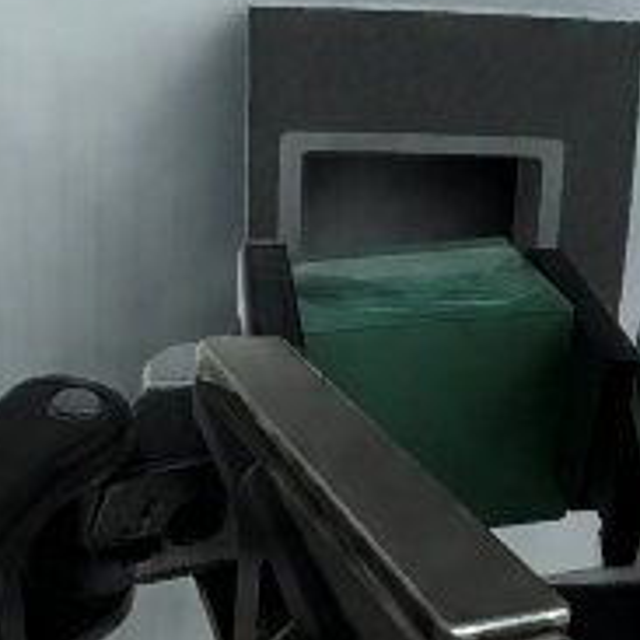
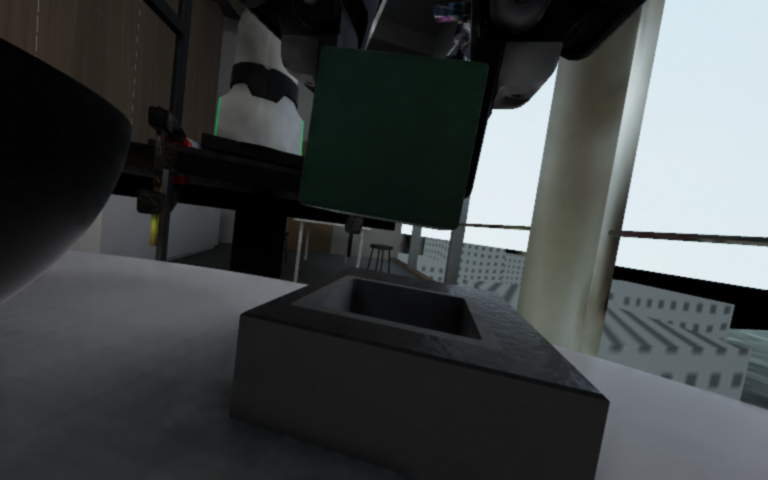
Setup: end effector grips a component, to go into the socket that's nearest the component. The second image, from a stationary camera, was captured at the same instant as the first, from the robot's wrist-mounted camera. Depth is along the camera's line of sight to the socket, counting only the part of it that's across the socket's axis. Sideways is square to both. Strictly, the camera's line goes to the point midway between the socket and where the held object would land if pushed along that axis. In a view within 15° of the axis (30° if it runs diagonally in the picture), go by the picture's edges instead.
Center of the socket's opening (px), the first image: (419, 255)
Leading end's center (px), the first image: (392, 340)
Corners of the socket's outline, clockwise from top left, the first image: (301, 150), (543, 156), (526, 355), (295, 352)
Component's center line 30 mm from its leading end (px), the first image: (428, 414)
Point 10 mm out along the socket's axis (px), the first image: (428, 271)
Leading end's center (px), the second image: (382, 219)
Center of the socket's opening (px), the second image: (400, 300)
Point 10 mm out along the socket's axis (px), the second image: (404, 269)
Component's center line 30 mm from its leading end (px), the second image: (401, 112)
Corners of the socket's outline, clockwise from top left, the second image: (308, 303), (353, 278), (464, 298), (482, 340)
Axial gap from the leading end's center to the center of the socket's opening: 24 mm
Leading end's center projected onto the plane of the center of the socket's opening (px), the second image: (371, 302)
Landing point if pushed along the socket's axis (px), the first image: (374, 294)

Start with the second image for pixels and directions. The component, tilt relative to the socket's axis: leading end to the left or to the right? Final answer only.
Left

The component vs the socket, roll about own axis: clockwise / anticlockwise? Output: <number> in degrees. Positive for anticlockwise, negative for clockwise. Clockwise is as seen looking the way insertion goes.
5

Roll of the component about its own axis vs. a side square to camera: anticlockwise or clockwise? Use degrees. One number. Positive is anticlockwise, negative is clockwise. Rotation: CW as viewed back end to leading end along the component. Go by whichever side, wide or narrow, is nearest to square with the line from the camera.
-7

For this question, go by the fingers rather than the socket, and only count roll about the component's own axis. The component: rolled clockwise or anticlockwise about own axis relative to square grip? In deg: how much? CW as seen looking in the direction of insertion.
Anticlockwise, 6°

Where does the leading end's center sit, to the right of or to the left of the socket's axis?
Left

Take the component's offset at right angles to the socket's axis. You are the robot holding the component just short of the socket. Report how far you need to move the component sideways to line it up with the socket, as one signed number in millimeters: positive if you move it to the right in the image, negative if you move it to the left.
+9 mm

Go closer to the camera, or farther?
Farther.

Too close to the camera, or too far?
Too close.

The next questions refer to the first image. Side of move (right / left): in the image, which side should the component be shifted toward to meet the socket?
Right

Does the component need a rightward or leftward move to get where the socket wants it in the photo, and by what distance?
Rightward, 10 mm
